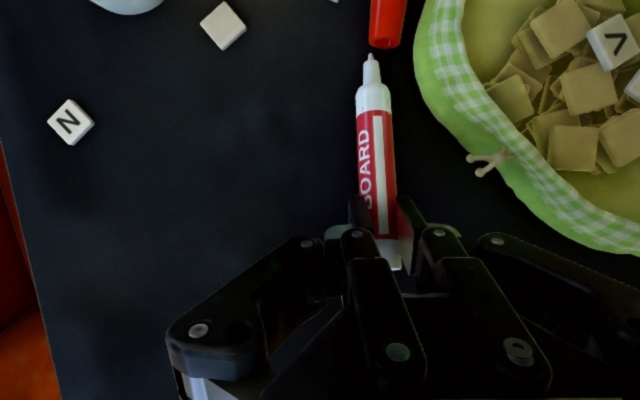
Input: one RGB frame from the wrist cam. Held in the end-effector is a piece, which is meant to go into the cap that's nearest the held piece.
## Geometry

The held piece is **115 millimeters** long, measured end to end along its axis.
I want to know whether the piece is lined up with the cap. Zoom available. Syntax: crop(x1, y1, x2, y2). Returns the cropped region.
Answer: crop(320, 30, 420, 130)
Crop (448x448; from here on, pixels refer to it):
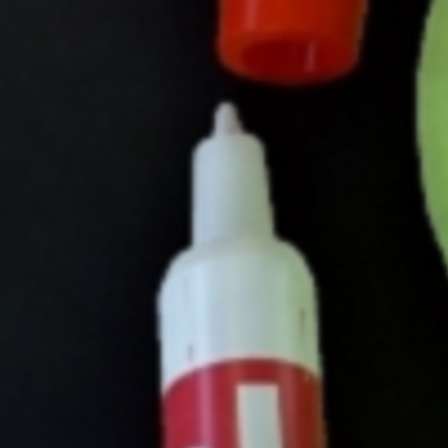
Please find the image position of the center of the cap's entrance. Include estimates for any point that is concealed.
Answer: (286, 58)
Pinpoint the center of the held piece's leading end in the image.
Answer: (226, 107)
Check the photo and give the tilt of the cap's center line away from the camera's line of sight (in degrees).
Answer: 69 degrees
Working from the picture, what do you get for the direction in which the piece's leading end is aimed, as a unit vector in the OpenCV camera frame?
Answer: [-0.01, -0.97, 0.24]
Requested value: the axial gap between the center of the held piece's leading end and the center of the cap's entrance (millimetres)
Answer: 5 mm
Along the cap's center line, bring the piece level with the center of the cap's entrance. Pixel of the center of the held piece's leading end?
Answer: (230, 68)
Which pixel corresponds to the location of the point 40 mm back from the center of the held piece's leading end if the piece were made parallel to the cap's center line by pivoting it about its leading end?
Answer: (187, 439)
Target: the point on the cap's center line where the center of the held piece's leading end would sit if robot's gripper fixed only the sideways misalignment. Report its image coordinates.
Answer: (281, 97)
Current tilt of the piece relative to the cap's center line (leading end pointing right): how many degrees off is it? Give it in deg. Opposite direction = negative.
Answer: -9
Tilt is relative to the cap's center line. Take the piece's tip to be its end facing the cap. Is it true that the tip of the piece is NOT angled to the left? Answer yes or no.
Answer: no
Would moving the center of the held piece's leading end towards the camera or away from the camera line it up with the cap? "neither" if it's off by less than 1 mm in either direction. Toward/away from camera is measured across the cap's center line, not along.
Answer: towards
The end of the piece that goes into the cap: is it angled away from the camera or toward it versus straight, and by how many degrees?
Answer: Away from the camera, 16°
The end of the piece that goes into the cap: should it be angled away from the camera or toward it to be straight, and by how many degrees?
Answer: Toward the camera, 16°
